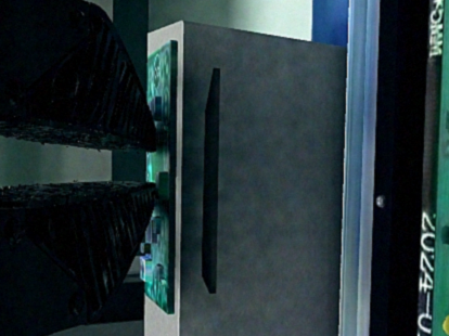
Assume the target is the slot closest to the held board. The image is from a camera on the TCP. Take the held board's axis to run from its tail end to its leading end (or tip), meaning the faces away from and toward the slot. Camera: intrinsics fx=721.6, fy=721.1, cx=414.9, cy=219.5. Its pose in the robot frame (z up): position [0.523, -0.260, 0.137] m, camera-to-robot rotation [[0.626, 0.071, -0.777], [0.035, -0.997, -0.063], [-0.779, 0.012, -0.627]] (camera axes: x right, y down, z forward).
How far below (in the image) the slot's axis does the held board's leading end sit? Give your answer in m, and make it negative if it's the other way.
-0.0001

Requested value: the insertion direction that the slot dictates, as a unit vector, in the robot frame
[-1.00, 0.00, 0.00]

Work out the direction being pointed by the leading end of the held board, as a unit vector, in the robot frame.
[-0.99, -0.01, -0.15]

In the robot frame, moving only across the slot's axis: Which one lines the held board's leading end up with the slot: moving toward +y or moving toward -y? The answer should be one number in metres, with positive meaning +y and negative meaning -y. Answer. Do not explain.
-0.0010

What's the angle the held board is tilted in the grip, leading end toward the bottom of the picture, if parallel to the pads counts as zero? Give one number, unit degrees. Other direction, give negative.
0

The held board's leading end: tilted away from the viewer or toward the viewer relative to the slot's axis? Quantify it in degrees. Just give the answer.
9 deg away

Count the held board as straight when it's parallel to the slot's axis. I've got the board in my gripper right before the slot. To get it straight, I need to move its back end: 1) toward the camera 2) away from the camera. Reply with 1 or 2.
2

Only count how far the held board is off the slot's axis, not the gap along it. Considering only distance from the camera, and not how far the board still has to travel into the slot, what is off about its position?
It is too close to the camera

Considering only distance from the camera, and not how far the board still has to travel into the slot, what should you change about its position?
Move it farther from the camera
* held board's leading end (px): (146, 176)
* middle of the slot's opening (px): (210, 181)
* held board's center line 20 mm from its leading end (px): (159, 178)
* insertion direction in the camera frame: [-0.63, -0.07, 0.78]
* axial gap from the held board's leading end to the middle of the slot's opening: 0.0019 m
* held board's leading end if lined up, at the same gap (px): (213, 182)
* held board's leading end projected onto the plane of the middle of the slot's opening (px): (143, 176)
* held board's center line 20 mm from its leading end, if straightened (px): (172, 178)
